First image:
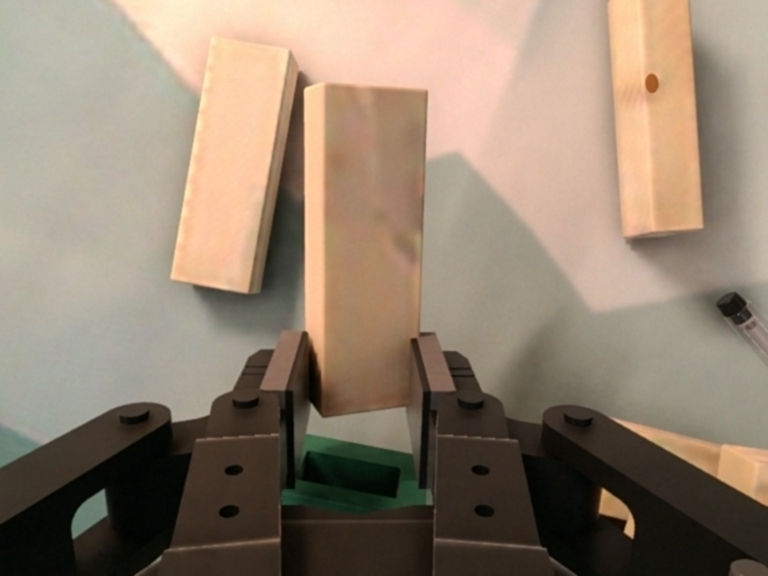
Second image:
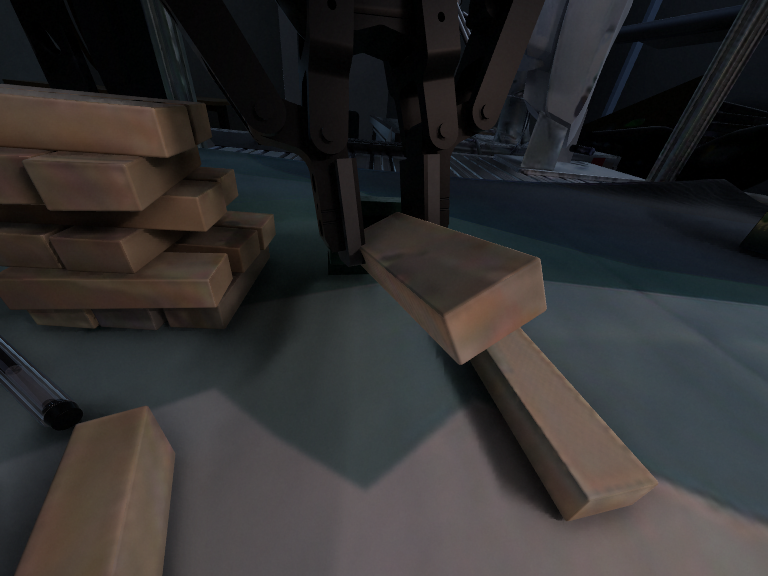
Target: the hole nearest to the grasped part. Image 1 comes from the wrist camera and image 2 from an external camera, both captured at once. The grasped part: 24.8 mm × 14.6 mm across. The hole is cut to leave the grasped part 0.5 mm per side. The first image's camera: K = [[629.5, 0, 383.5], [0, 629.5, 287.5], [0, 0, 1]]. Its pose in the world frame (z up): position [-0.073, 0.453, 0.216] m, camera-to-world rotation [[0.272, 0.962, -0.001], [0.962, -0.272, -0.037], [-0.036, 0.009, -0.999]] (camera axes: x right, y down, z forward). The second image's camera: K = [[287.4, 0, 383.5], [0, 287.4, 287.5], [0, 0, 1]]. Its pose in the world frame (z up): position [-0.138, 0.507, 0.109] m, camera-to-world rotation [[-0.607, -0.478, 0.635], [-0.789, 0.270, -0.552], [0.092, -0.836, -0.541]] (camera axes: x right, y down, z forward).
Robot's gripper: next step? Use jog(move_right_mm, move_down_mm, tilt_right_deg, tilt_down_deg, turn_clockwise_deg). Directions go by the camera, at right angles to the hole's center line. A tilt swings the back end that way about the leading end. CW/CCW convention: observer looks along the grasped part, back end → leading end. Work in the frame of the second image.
jog(-0.4, 0.2, -8, -1, 27)

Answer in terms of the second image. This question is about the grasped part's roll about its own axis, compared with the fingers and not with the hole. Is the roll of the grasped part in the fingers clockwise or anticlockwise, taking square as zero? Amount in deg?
anticlockwise, 20 deg
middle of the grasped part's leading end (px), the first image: [361, 401]
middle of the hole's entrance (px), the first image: [350, 473]
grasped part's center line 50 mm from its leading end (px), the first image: [363, 200]
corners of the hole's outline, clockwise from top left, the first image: [307, 450], [401, 468], [397, 499], [295, 479]
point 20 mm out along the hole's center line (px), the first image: [362, 401]
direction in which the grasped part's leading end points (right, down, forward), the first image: [-0.02, 0.98, 0.21]
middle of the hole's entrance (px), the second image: [370, 231]
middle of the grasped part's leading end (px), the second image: [379, 239]
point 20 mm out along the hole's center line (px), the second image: [378, 239]
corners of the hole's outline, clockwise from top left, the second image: [344, 214], [396, 215], [394, 246], [344, 246]
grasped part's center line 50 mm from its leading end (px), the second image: [438, 275]
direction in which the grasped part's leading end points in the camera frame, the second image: [-0.35, -0.36, 0.86]
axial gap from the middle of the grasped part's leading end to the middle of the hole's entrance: 20 mm
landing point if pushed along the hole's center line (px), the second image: [371, 230]
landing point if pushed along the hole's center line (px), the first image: [348, 473]
